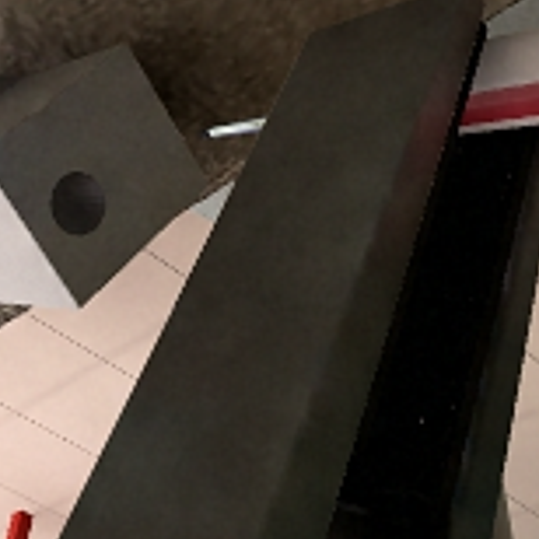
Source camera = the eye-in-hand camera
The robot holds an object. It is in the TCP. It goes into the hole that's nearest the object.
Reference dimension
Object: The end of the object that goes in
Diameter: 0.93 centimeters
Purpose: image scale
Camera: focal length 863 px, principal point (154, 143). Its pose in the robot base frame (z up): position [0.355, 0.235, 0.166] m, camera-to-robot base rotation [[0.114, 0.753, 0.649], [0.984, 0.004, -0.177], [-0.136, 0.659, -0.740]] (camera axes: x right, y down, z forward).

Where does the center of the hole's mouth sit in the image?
(78, 203)
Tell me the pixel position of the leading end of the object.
(201, 134)
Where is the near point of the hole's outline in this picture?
(50, 208)
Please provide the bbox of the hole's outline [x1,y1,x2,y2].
[50, 171, 105, 235]
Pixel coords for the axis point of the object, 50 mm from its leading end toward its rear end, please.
(470, 87)
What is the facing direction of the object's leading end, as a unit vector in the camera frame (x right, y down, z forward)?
[-0.59, 0.10, 0.80]
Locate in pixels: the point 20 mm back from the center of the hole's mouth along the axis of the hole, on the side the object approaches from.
(138, 198)
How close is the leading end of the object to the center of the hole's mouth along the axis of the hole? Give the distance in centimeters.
3.45 cm
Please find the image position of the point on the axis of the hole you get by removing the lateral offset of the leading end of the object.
(189, 193)
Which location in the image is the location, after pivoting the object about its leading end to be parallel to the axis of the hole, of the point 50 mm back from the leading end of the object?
(469, 87)
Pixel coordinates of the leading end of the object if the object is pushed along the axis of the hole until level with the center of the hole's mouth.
(89, 154)
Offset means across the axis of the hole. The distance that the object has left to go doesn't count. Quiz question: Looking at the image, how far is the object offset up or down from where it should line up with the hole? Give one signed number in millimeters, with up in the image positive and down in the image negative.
+9.3 mm
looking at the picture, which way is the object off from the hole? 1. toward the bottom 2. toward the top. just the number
2
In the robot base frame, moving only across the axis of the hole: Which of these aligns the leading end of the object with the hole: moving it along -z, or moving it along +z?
+z
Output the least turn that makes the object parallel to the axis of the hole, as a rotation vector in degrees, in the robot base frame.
[0, 0, 0]
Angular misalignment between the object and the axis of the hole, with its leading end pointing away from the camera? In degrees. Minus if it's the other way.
0
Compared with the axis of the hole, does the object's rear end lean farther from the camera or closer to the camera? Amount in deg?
0 deg
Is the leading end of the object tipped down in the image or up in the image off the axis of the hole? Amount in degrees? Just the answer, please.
0 deg
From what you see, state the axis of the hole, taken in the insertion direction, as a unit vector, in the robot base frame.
[0.53, -0.72, -0.44]
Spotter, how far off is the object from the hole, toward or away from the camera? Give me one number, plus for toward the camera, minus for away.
-4.0 mm
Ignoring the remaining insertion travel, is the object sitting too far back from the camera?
Yes.
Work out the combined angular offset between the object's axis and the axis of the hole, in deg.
0 deg
